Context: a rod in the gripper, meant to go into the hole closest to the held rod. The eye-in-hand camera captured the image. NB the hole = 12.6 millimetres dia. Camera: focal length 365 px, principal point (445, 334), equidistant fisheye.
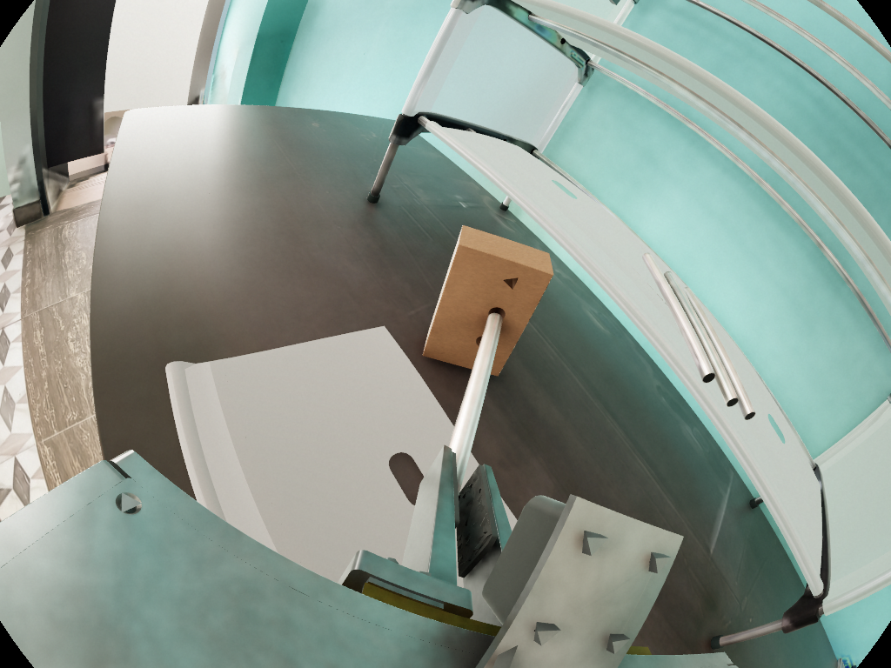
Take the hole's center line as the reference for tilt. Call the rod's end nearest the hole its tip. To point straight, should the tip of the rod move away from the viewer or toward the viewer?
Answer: toward

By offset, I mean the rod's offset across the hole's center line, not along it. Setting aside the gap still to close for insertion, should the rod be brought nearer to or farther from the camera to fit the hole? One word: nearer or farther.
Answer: nearer

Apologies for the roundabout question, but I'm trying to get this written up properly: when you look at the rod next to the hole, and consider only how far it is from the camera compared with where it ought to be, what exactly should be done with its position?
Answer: Move it closer to the camera

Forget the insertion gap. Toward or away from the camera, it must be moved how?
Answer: Toward the camera

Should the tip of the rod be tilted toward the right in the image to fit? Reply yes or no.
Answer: no
